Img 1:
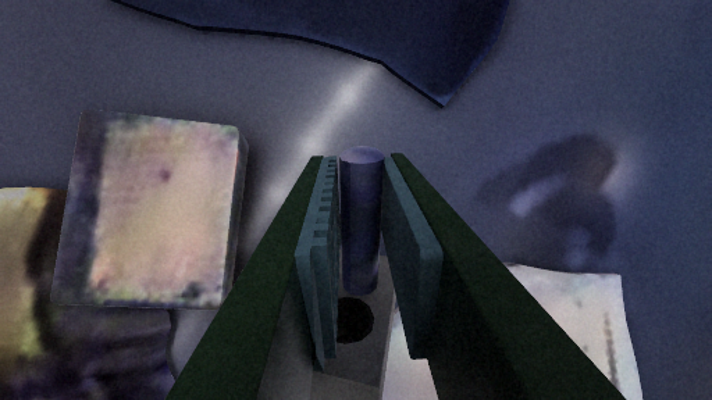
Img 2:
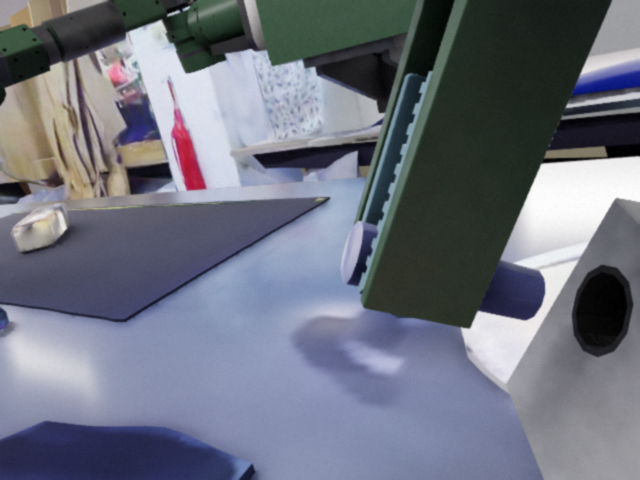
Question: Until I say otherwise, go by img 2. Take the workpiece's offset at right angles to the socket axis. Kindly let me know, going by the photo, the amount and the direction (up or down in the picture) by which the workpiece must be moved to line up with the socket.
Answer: Down, 1.3 mm
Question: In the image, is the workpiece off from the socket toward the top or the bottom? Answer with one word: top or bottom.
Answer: top
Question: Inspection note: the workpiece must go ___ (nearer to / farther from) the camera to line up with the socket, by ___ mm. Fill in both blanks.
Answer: Nearer to, 4.4 mm
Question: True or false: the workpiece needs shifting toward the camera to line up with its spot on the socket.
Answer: True
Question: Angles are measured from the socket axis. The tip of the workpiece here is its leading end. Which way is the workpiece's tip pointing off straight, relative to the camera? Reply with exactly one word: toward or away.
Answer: away
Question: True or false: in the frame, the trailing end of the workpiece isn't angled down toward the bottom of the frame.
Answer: True
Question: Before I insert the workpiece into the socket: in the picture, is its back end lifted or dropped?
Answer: Lifted
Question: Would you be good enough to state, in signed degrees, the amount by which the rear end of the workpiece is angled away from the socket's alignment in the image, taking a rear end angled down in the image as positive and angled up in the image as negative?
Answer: -4.0°
